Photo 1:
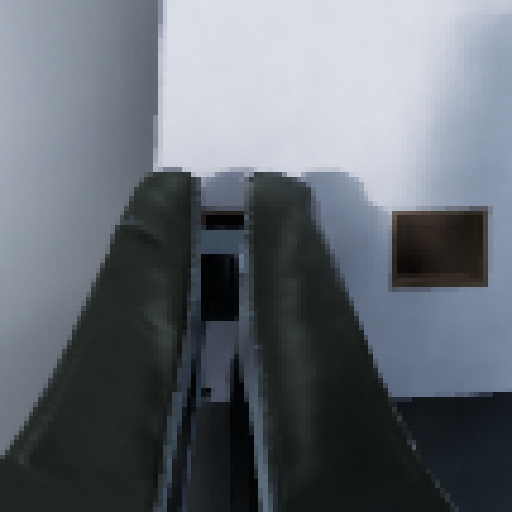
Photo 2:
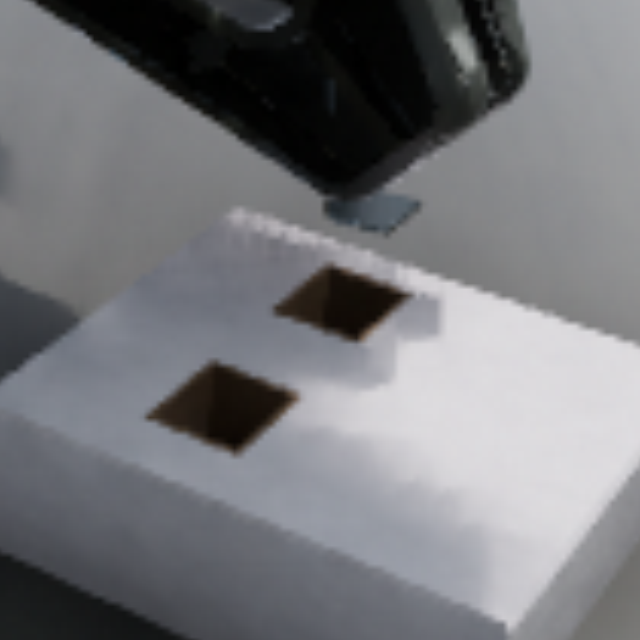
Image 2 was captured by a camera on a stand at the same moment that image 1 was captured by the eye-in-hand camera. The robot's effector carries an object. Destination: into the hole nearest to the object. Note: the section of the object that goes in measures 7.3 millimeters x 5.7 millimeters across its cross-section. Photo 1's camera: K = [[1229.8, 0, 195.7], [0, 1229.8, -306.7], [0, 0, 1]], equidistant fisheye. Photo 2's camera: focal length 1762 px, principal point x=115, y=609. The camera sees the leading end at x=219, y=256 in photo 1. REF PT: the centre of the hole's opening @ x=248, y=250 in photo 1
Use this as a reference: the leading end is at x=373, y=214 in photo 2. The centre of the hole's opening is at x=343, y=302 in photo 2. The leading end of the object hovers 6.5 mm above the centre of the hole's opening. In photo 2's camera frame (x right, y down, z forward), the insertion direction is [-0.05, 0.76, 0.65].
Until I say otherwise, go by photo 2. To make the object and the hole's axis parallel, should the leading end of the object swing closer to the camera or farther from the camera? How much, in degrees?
farther, 6°
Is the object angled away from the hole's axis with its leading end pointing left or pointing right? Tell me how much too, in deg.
right, 4°
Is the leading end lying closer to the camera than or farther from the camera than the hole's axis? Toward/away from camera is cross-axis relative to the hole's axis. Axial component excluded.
farther
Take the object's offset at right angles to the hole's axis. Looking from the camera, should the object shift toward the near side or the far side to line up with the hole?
Near side
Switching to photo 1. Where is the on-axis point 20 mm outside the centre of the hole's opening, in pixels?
x=274, y=274
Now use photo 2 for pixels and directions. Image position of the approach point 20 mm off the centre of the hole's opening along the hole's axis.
x=378, y=66
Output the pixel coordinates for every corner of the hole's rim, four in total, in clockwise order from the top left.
x=279, y=310, x=329, y=267, x=405, y=294, x=357, y=339
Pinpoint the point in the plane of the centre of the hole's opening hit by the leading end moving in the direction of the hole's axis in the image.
x=362, y=285
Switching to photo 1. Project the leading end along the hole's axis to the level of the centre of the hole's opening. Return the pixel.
x=213, y=248
